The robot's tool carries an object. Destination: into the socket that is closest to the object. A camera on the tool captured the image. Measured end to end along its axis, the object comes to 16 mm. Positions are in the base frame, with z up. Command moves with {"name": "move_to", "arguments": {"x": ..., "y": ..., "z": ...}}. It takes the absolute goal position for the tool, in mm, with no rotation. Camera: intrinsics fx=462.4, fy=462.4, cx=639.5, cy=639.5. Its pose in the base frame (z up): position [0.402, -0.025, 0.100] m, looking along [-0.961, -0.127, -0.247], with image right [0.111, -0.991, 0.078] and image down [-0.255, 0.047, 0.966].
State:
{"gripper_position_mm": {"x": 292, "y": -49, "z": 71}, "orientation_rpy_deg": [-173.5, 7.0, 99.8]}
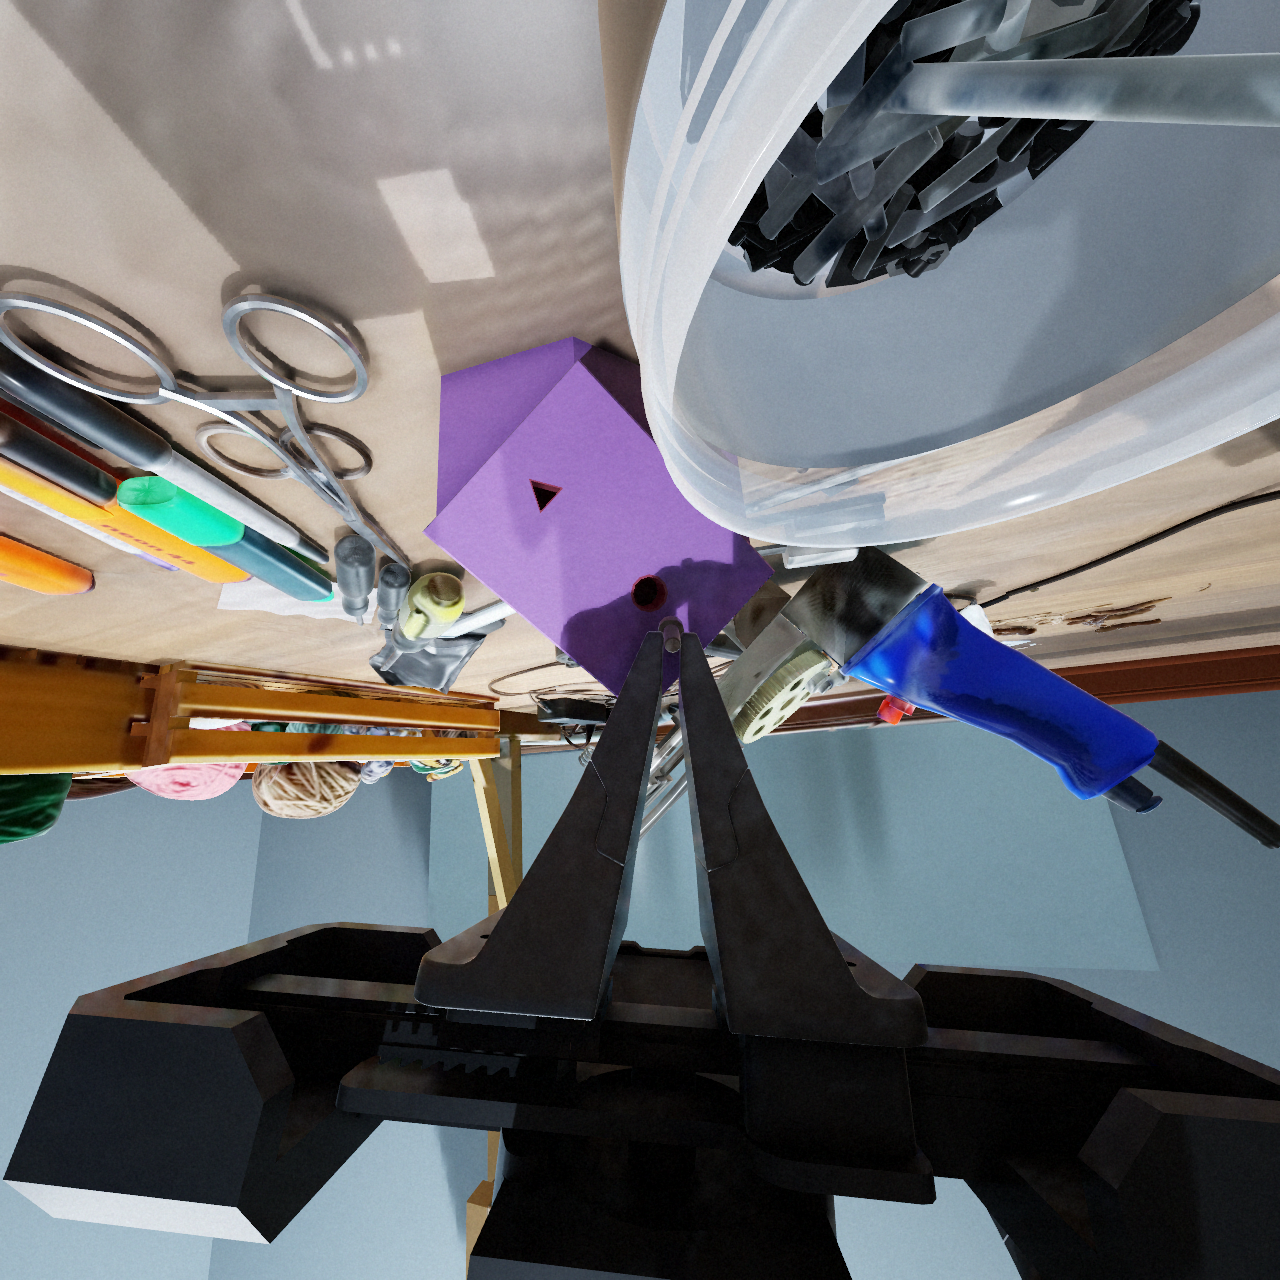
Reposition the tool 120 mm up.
{"name": "move_to", "arguments": {"x": 292, "y": -49, "z": 191}}
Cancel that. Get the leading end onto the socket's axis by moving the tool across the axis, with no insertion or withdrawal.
{"name": "move_to", "arguments": {"x": 296, "y": -46, "z": 64}}
